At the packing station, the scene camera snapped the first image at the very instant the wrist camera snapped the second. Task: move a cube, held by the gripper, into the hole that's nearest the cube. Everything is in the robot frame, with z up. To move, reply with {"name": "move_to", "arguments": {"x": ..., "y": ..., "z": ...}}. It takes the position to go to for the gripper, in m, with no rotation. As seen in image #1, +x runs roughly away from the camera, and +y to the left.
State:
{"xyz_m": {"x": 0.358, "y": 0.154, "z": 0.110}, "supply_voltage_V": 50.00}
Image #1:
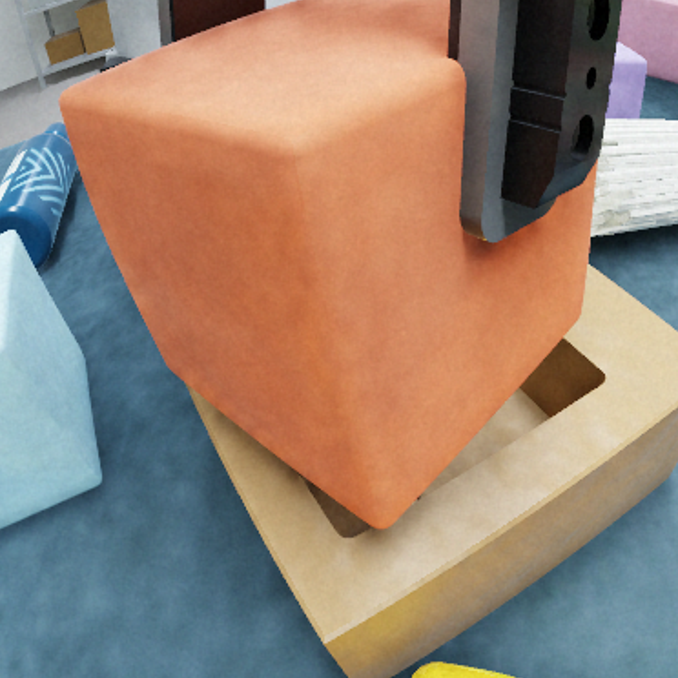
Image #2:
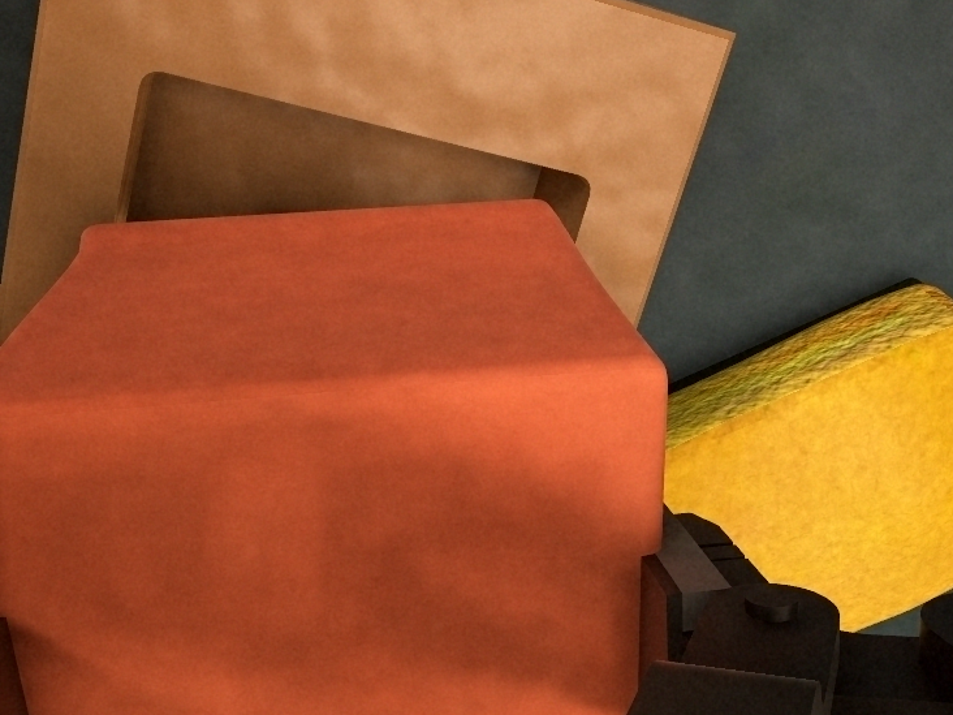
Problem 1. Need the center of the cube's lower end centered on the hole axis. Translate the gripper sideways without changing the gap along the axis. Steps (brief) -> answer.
Now at {"x": 0.358, "y": 0.154, "z": 0.110}
Move by {"x": 0.007, "y": -0.006, "z": 0.000}
x: 0.358 + 0.007 = 0.365
y: 0.154 - 0.006 = 0.148
z: 0.110 + 0.000 = 0.110
Final answer: {"name": "move_to", "arguments": {"x": 0.365, "y": 0.148, "z": 0.110}}
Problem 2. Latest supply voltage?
50.00 V
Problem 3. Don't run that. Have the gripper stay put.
{"name": "move_to", "arguments": {"x": 0.358, "y": 0.154, "z": 0.110}}
